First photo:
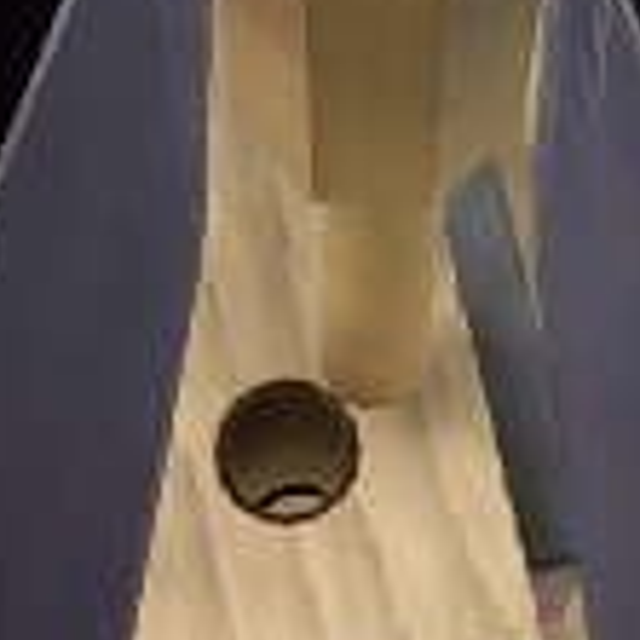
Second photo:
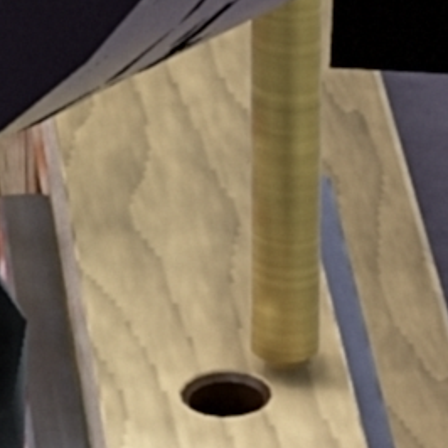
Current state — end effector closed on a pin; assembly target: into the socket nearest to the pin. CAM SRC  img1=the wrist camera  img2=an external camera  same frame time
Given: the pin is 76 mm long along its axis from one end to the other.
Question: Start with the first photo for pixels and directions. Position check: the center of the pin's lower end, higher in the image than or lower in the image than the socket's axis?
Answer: Higher

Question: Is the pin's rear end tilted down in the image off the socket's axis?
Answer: No

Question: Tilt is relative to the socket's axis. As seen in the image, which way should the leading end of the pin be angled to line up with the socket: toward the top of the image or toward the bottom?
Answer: top

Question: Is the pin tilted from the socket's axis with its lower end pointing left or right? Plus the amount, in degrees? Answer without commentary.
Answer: 0 degrees
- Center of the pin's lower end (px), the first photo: [372, 362]
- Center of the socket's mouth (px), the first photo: [287, 450]
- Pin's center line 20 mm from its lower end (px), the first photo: [375, 246]
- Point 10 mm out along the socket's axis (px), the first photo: [282, 413]
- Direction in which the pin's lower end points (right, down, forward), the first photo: [-0.05, 0.40, 0.92]
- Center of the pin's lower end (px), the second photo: [284, 361]
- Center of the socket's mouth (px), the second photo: [226, 393]
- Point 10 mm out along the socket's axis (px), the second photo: [224, 292]
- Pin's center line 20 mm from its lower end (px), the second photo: [285, 151]
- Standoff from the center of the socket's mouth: 0.8 mm
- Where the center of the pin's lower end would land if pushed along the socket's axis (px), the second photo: [284, 368]
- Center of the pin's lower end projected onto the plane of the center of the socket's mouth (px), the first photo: [372, 365]

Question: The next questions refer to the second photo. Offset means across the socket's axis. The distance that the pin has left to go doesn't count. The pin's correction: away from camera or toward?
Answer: Toward the camera.

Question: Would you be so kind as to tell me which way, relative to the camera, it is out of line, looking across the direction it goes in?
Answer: Away from the camera

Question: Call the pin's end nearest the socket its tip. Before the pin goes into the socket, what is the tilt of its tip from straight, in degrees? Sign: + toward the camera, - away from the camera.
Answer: +3°

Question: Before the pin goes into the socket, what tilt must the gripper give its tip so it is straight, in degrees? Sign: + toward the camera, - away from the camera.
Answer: -3°
